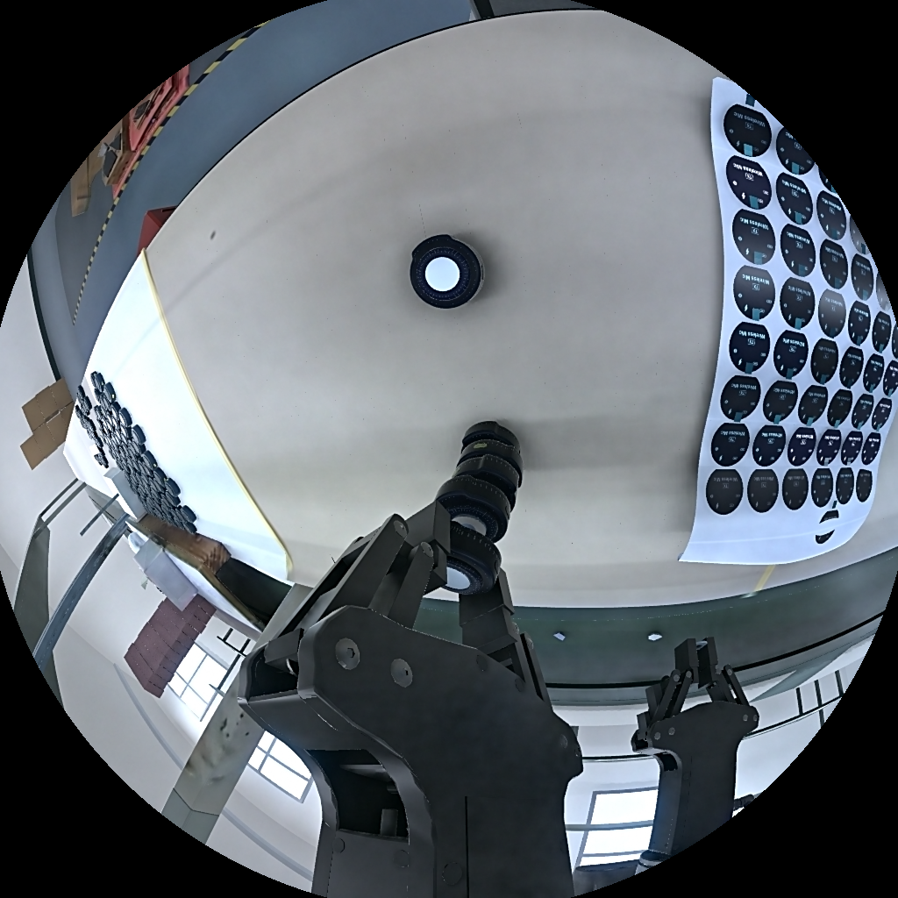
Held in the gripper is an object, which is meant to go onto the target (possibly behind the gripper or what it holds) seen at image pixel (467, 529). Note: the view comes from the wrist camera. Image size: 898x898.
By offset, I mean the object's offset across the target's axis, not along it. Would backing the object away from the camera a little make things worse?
No
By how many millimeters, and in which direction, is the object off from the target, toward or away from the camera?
1.7 mm toward the camera
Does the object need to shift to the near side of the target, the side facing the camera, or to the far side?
far
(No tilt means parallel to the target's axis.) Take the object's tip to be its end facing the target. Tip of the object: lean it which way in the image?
Left
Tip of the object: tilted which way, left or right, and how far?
4.2° to the right
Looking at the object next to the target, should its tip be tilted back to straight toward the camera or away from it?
Its tip should be tilted back away from the camera.
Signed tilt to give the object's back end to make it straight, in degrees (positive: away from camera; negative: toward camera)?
-3.7°
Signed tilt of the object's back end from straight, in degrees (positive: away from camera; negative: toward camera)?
+3.7°
